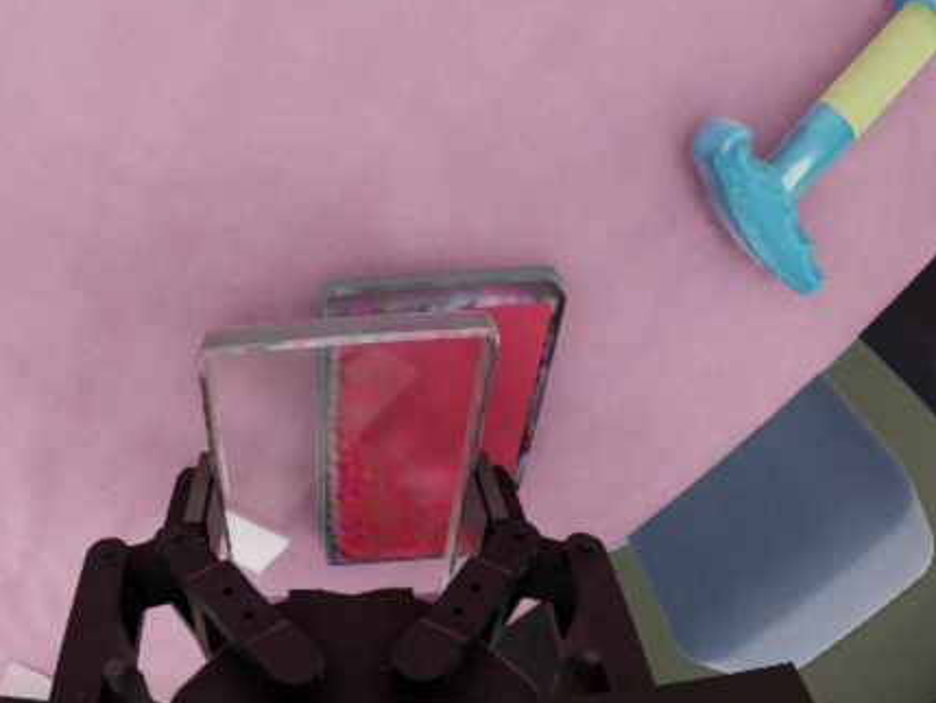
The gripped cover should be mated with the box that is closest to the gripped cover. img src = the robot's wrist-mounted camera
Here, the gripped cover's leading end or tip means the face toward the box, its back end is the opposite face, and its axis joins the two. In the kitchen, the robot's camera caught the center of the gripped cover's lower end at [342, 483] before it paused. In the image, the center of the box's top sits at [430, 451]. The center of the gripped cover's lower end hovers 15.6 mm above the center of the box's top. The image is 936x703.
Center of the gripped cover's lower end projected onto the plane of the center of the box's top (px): [338, 451]

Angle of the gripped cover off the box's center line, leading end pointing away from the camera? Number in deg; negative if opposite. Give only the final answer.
1

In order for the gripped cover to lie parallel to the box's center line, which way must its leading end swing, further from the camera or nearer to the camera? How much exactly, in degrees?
1 degree nearer

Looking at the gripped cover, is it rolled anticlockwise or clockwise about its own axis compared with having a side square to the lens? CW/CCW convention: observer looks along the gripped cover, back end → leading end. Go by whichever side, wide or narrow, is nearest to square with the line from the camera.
Clockwise

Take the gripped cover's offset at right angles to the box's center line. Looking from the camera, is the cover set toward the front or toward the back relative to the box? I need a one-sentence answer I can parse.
It is set toward the front.

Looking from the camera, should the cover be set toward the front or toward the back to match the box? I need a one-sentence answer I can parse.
It should be set toward the back.

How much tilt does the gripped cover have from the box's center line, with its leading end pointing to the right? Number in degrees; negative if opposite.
3

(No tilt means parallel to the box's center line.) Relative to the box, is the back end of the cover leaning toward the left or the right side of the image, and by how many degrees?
Toward the left side, 3 degrees

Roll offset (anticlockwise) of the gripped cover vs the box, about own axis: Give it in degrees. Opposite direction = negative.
0

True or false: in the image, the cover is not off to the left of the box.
False

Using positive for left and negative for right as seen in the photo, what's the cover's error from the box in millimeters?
+31.4 mm
